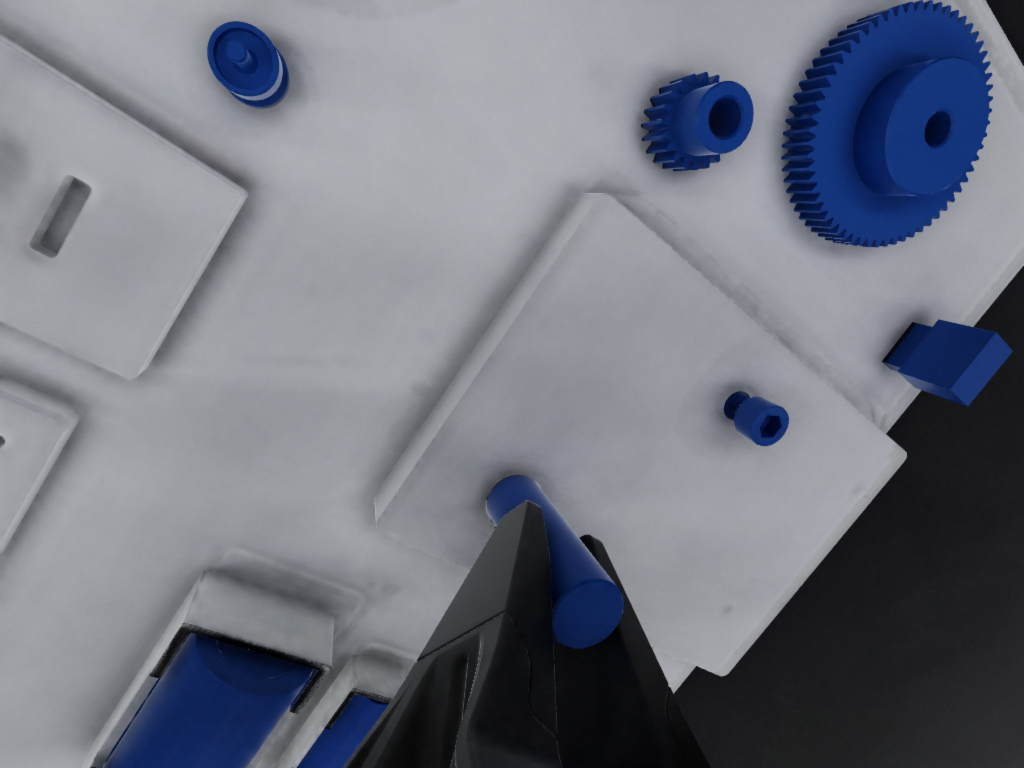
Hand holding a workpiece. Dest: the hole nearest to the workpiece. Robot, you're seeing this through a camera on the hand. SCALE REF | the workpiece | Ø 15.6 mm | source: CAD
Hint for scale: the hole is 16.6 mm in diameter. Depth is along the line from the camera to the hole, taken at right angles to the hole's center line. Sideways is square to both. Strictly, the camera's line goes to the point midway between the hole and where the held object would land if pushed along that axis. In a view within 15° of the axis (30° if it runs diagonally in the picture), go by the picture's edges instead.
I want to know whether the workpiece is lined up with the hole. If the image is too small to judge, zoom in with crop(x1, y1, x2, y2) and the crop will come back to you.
crop(380, 390, 650, 660)
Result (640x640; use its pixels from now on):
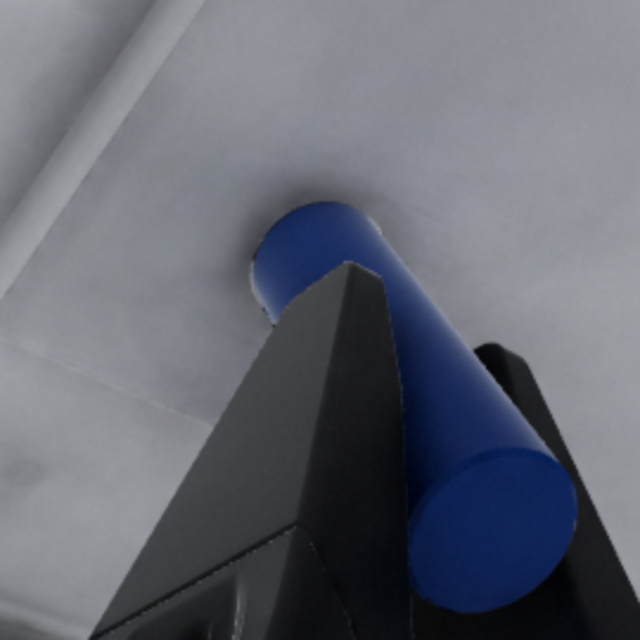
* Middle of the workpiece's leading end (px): (317, 261)
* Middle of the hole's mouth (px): (319, 267)
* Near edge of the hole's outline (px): (292, 213)
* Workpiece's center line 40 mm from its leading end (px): (451, 468)
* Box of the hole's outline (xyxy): [252, 205, 386, 327]
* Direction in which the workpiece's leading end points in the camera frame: [-0.29, -0.26, 0.92]
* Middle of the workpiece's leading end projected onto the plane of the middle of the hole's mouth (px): (309, 247)

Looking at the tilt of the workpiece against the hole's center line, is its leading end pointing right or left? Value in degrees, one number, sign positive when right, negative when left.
-3

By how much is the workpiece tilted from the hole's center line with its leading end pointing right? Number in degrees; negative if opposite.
-3

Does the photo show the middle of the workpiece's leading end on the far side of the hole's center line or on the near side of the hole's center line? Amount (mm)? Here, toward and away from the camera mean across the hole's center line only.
Near side, 3.2 mm

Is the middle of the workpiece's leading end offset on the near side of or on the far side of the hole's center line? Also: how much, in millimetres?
Near side, 3.2 mm

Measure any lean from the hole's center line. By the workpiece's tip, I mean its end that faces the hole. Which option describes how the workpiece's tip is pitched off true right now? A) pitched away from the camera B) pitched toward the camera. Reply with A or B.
A
